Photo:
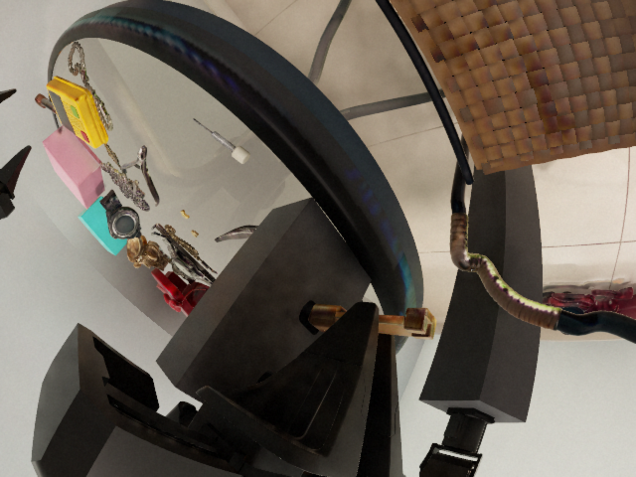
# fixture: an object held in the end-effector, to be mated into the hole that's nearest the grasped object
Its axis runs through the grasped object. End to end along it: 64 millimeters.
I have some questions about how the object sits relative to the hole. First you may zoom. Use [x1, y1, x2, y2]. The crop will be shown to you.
[250, 230, 390, 370]
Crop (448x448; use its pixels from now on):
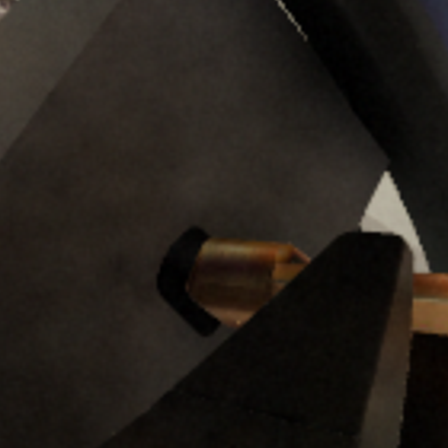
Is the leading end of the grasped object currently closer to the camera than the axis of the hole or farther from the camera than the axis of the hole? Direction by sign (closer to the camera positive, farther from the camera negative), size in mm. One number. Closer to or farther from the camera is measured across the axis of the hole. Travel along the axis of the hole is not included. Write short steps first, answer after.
Leading end at x=213, y=281, hole at x=199, y=280
Gap along the axis ≈ 3.4 mm
Pushed straight in, it lands at x=199, y=279
Its miss has a component of 0.4 px closer to the camera
Scale that way ≈ 4.29 px/mm
Offset = 0.4 / 4.29 = 0.1 mm
Answer: 0.1
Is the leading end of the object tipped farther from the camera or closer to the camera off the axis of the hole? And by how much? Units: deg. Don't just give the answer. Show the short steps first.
If it were straight, the object would be seen about 44° from end-on
It's seen about 49° from end-on
Its back end leans 49 - 44 = 5° farther from the camera, so its leading end points closer to the camera
Answer: 5° closer
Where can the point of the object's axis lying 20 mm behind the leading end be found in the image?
x=309, y=293
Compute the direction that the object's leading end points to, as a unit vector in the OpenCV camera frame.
[-0.75, 0.09, 0.66]
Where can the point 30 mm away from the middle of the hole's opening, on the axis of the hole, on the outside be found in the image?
x=337, y=299
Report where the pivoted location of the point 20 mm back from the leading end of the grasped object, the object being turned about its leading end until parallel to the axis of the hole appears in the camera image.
x=303, y=294
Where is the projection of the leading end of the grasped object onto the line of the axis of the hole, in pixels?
x=213, y=282
